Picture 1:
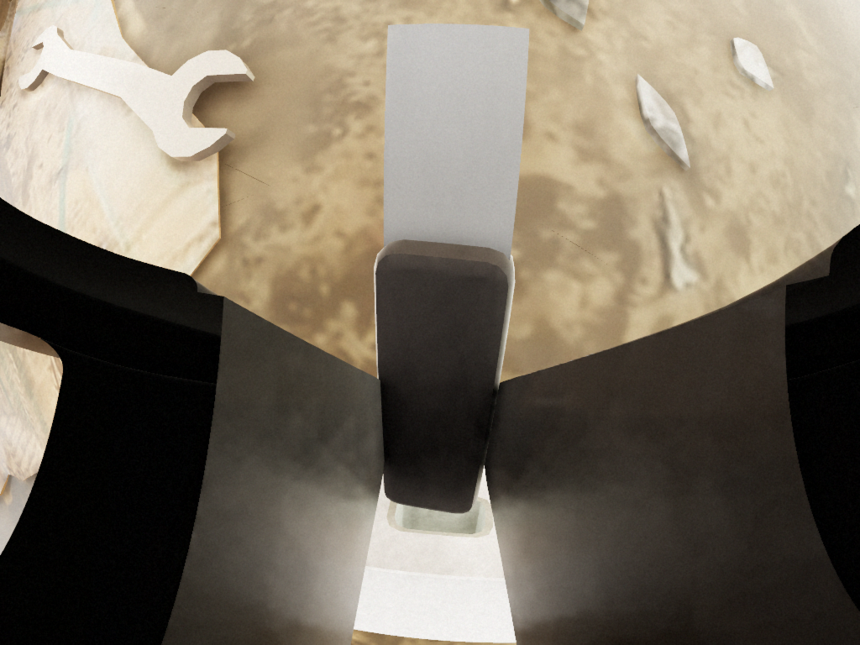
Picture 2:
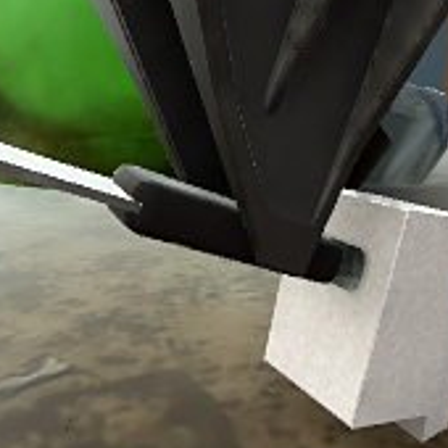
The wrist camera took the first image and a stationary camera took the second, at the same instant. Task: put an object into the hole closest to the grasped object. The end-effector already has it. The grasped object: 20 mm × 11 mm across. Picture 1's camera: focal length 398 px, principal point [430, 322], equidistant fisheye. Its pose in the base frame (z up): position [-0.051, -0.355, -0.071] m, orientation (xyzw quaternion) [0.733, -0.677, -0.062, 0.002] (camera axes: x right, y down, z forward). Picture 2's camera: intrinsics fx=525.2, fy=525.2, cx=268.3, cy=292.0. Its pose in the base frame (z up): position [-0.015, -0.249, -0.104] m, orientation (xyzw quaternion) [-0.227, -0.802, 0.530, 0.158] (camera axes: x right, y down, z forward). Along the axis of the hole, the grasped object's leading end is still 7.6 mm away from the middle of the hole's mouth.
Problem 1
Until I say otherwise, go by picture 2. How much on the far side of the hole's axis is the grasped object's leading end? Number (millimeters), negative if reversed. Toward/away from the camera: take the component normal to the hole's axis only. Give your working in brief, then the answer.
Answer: Picture 2: leading end at [322, 256], hole at [336, 262]
Picture 1: leading end at [430, 495], hole at [440, 513]
Let g be the gap along the axis, d the offset away from picture 2's camera, and s the offset downward in picture 2
s ≈ -1.3 mm
In picture 2 it looks 3.7 mm out along the axis: 0.74 g + 0.67 d = 3.7
In picture 1 it looks -2.5 mm across the axis (right is positive): 0.97 d - 0.23 s = -2.5
Solving: g = 7.6 mm, d = -2.9 mm
=> -2.9
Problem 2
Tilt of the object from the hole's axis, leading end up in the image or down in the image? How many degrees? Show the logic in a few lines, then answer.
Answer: Leading end at [322, 256]
50 mm back along its center line: [146, 202]
If it were straight, that would be at [138, 243]
The difference has a component of 41.5 px up in the image
At about 4.91 px/mm, that's 41.5 / 4.91 = 8.5 mm
Its tail end leans asin(8.5 / 50) = 10° that way, so its leading end points down in the image
=> 10 deg down
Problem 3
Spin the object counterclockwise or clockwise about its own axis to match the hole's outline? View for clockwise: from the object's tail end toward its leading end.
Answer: Counterclockwise
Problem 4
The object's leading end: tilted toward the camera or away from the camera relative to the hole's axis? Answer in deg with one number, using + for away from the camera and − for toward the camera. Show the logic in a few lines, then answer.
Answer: If it were straight, the object would be seen about 50° from end-on
It's seen about 48° from end-on
Its tail end leans 50 - 48 = 2° toward the camera, so its leading end points away from the camera
=> 2
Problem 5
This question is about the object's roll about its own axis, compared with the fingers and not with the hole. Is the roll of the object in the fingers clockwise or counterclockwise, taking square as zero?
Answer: Clockwise
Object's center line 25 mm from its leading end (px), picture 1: [436, 411]
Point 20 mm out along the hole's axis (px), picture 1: [447, 446]
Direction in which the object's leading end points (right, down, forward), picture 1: [-0.04, 0.88, 0.47]
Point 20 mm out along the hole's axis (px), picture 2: [277, 258]
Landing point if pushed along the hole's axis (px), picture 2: [344, 258]
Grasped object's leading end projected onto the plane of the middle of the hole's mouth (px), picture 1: [429, 518]
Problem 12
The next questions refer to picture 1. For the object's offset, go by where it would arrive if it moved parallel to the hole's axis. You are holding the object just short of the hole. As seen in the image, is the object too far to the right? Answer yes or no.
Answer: No
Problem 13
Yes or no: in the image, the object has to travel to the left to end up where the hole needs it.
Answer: No
